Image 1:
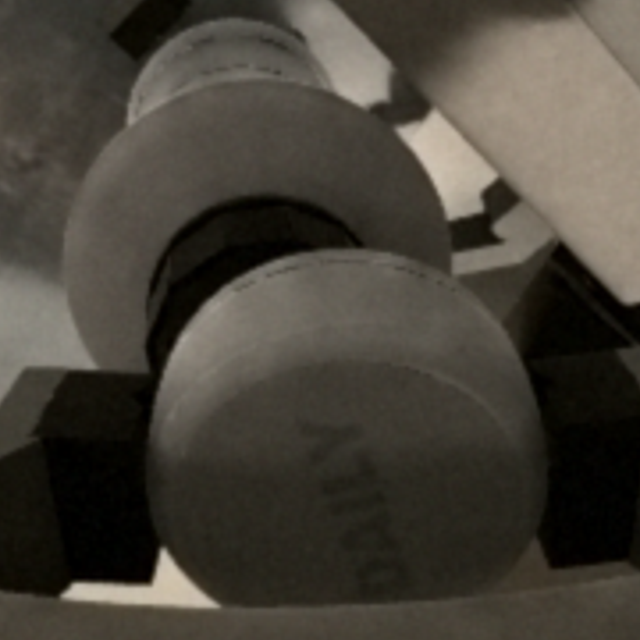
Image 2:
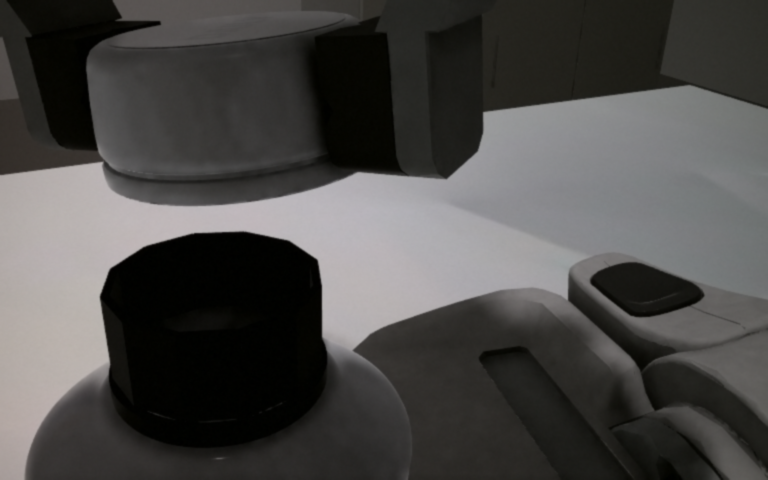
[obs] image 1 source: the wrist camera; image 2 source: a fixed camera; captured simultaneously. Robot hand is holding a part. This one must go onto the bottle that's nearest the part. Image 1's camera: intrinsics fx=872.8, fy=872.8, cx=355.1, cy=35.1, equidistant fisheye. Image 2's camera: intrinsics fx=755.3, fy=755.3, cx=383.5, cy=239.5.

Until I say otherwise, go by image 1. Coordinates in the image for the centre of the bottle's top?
(275, 359)
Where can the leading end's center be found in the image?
(343, 414)
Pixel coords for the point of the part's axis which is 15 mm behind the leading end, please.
(348, 490)
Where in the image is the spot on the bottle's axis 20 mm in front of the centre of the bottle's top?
(289, 436)
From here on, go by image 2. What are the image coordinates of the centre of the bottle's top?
(214, 277)
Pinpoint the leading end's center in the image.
(248, 159)
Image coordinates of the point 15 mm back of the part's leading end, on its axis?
(232, 55)
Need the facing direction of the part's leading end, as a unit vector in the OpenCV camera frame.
[0.08, 0.92, 0.39]
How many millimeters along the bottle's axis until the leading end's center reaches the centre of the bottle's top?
20.3 mm
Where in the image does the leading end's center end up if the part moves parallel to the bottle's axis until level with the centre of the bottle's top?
(255, 279)
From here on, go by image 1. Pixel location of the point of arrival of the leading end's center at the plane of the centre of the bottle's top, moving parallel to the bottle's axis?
(320, 339)
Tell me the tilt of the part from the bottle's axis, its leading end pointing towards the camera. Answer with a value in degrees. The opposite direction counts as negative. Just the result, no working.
-1
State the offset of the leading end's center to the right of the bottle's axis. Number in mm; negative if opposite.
+6.4
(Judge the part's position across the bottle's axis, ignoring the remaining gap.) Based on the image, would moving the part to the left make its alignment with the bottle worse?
No
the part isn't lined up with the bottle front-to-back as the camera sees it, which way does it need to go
back, away from the camera
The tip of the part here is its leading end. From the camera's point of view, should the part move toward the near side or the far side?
Toward the far side.
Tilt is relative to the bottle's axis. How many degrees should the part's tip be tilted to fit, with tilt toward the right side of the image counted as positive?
-7°
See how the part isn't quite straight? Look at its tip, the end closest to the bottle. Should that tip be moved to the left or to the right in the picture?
Left
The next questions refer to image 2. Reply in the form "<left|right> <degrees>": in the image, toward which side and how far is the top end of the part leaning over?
left 6
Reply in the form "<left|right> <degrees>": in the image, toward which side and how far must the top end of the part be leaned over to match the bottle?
right 6
